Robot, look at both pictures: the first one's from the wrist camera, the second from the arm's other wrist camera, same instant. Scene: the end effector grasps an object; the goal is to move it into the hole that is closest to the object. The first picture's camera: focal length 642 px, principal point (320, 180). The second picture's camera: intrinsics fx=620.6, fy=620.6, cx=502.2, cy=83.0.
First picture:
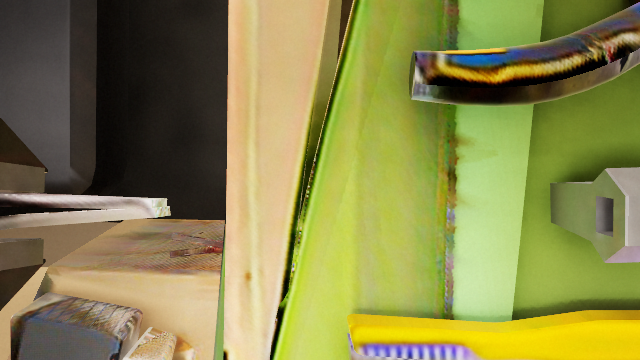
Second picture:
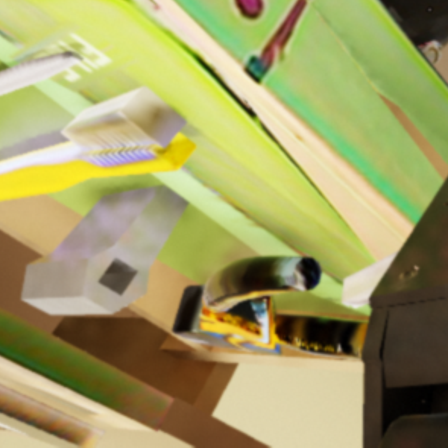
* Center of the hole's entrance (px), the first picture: (604, 215)
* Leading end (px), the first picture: (162, 207)
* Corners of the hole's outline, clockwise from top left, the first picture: (596, 195), (613, 198), (613, 237), (595, 231)
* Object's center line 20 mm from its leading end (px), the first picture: (85, 210)
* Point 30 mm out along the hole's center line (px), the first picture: (475, 219)
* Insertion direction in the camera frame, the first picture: [1.00, -0.02, 0.04]
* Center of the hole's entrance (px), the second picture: (118, 276)
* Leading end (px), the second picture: (348, 294)
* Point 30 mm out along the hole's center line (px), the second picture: (172, 272)
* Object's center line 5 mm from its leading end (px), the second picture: (365, 285)
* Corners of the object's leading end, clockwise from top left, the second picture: (344, 278), (355, 286), (352, 309), (341, 302)
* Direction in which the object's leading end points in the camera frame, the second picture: [-0.84, 0.46, 0.28]
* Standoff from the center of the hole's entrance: 100 mm
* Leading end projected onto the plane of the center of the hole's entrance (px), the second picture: (120, 301)
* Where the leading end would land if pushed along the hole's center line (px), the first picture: (616, 196)

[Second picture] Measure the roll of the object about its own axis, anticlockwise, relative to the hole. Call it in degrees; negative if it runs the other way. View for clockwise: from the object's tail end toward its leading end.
3

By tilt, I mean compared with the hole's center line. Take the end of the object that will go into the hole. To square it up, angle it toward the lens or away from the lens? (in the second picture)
Away from the lens

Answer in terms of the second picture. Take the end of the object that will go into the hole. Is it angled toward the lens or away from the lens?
Toward the lens

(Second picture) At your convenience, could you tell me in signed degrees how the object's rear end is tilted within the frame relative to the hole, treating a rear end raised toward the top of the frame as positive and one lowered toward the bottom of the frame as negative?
+19°
